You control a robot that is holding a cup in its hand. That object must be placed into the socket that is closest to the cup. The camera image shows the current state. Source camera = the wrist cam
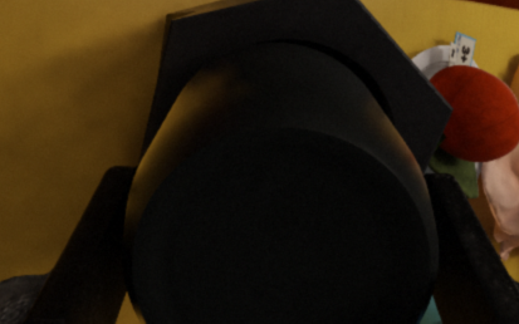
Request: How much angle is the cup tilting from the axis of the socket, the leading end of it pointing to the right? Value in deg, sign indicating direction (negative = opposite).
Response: -3.1

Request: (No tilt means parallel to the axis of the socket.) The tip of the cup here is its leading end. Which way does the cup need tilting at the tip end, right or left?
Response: Right

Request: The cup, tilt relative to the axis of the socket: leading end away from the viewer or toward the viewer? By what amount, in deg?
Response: 9.0° away

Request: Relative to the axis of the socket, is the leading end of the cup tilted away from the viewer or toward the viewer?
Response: away

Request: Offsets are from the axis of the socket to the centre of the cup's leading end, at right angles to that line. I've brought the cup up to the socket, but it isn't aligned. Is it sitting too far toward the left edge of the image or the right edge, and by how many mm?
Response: The left edge, 4.0 mm

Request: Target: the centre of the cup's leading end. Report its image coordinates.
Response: x=277, y=150

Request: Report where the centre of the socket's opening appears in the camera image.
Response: x=288, y=141

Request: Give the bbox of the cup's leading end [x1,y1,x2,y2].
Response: [165, 42, 386, 252]

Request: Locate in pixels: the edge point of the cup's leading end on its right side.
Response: x=386, y=161

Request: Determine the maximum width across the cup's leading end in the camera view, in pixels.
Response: 221

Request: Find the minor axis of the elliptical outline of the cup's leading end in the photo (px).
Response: 209

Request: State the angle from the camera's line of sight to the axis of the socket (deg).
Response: 25.1

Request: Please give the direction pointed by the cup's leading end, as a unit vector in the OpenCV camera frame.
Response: [-0.03, -0.11, 0.99]

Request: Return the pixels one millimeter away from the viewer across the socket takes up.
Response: 2.4

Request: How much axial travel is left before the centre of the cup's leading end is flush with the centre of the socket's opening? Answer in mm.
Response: 8.8 mm

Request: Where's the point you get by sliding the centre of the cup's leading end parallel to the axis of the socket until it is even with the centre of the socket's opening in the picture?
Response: x=278, y=140

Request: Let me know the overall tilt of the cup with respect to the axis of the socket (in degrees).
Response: 9.5
